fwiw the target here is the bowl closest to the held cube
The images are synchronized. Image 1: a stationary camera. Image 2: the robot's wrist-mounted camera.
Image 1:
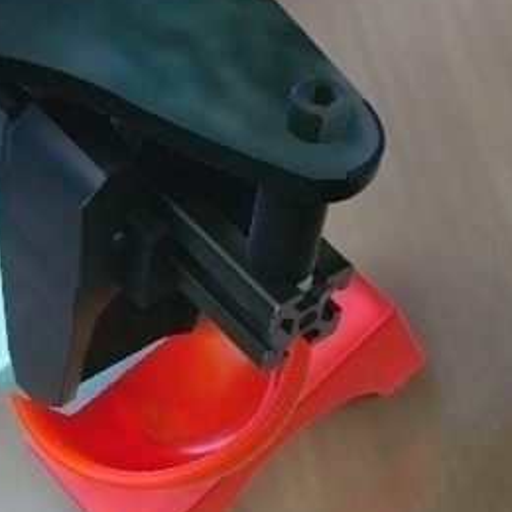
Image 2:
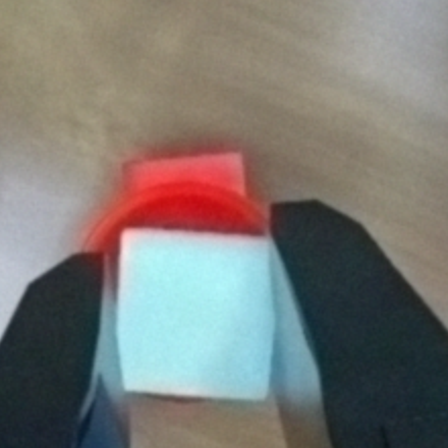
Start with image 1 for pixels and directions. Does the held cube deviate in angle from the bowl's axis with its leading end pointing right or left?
Right
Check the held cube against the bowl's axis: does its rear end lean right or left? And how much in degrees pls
5 degrees left
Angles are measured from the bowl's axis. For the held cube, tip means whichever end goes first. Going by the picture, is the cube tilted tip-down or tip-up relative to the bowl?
tip-up
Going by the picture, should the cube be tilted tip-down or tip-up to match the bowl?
tip-down
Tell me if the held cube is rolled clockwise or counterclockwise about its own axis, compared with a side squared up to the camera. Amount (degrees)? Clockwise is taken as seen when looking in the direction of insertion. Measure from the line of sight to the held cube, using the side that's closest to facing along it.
24 degrees clockwise
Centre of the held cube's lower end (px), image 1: [95, 303]
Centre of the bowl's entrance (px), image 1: [151, 329]
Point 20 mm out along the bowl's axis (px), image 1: [102, 283]
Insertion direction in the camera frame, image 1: [0.32, 0.31, 0.89]
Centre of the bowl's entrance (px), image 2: [185, 297]
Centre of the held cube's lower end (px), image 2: [196, 298]
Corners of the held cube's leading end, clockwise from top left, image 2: [137, 228], [265, 236], [254, 366], [130, 357]
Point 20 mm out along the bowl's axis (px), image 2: [183, 325]
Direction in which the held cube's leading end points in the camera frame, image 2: [0.08, -0.08, 0.99]
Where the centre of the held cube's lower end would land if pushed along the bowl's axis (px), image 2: [197, 283]
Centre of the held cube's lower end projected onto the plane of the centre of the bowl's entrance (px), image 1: [126, 331]
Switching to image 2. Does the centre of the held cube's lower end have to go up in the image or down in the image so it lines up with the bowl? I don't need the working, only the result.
Down
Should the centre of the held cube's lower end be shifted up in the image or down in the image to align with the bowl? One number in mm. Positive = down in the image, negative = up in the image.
3.1
